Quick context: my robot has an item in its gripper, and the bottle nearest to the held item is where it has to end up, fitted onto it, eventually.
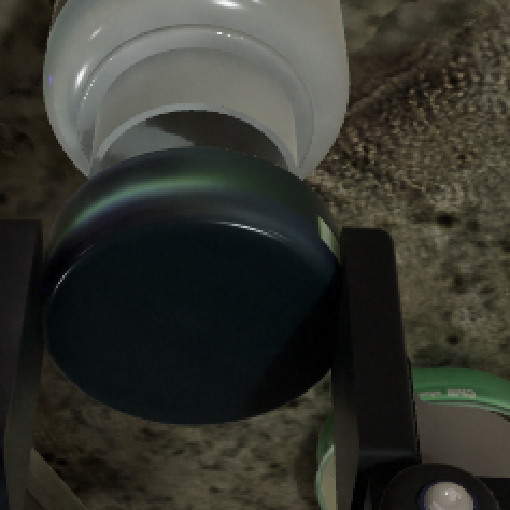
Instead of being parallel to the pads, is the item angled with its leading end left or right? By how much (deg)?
Left, 2°
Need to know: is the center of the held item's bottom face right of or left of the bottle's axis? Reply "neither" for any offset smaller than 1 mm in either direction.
neither
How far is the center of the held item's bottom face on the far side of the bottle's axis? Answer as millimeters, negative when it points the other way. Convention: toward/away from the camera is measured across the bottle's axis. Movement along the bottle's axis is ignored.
-4
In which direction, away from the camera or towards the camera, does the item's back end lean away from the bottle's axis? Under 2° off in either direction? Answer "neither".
neither
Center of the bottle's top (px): [193, 188]
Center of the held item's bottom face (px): [195, 259]
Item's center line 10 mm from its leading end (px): [195, 313]
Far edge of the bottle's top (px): [192, 265]
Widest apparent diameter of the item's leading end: 296 px
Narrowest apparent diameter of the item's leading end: 212 px
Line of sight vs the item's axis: 44°
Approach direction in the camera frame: [0.00, -0.64, 0.77]
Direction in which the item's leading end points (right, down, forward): [-0.01, -0.64, 0.76]
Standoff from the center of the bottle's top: 19 mm
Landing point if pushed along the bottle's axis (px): [197, 169]
